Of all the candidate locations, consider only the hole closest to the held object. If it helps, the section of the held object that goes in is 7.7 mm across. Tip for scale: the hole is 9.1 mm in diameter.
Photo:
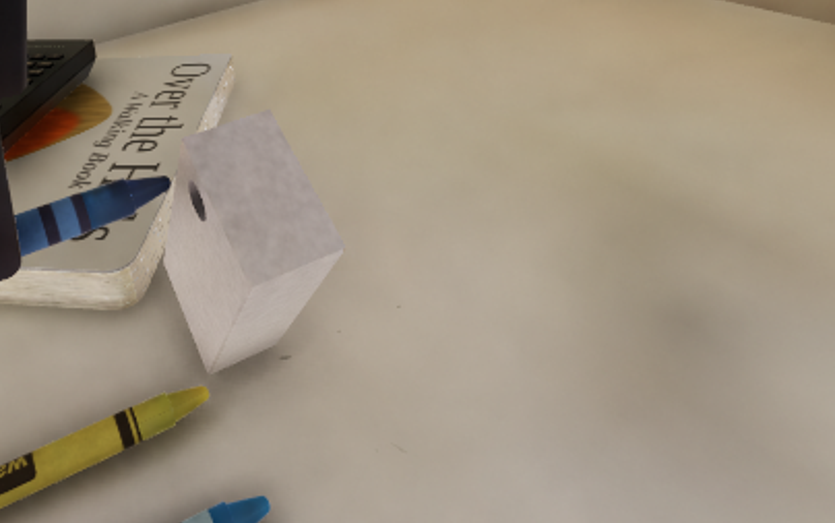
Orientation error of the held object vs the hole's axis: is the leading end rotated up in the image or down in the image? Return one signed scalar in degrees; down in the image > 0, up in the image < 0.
-0.6
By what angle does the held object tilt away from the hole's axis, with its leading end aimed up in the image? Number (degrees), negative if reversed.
0.6
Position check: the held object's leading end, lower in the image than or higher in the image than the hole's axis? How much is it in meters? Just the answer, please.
0.006 m higher
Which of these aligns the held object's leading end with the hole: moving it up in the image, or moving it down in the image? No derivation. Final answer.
down
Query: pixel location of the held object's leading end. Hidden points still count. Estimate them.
[170, 181]
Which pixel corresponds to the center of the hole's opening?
[196, 200]
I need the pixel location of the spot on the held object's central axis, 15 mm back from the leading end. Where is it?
[101, 206]
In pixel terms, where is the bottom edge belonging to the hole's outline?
[204, 222]
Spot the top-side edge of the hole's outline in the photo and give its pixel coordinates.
[189, 179]
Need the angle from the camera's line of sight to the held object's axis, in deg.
76.6
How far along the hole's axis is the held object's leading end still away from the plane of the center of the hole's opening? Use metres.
0.004 m
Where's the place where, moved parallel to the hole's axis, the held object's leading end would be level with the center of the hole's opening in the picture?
[187, 175]
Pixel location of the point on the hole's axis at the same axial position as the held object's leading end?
[180, 207]
